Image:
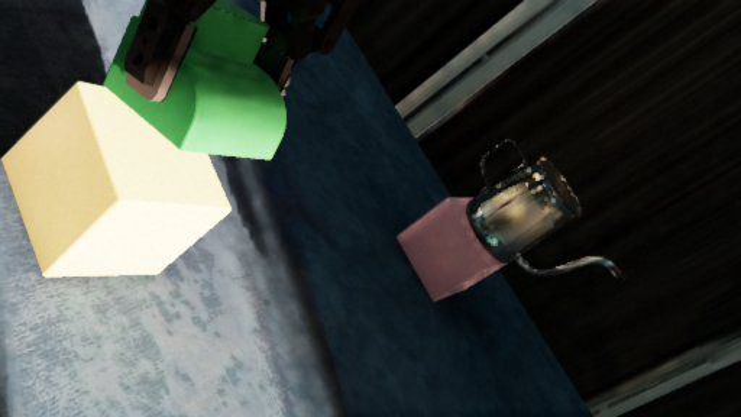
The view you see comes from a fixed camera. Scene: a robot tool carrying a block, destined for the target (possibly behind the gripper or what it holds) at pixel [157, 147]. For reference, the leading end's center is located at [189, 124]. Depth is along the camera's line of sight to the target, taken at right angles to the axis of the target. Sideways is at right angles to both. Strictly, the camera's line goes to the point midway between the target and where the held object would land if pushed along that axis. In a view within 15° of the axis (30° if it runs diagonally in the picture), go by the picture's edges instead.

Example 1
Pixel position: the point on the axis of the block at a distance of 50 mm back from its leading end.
[233, 31]
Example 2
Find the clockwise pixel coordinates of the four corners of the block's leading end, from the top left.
[95, 83], [196, 102], [275, 161], [180, 152]
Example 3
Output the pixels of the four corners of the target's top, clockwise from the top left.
[73, 77], [186, 102], [233, 210], [121, 204]
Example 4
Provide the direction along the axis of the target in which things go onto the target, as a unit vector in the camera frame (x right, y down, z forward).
[-0.73, 0.53, 0.43]
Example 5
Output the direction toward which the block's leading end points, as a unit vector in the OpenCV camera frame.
[-0.48, 0.84, 0.26]
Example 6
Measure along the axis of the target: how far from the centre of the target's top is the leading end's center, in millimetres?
24.5 mm
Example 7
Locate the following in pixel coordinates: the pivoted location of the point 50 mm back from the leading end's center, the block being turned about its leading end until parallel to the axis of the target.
[257, 61]
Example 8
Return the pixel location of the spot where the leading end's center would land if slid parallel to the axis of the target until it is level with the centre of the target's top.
[159, 152]
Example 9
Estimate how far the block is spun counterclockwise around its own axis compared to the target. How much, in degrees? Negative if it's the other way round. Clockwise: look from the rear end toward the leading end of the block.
+4
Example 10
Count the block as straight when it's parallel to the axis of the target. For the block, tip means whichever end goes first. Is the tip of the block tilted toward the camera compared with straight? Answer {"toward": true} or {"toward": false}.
{"toward": true}
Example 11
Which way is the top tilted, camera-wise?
Away from the camera.
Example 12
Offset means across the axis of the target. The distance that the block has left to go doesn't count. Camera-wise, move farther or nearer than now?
Farther
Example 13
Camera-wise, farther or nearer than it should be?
Nearer
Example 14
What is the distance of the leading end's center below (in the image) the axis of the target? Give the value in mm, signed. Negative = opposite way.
+2.3
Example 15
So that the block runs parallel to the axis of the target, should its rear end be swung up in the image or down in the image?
down
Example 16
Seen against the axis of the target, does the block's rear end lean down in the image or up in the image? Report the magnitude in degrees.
up, 20°
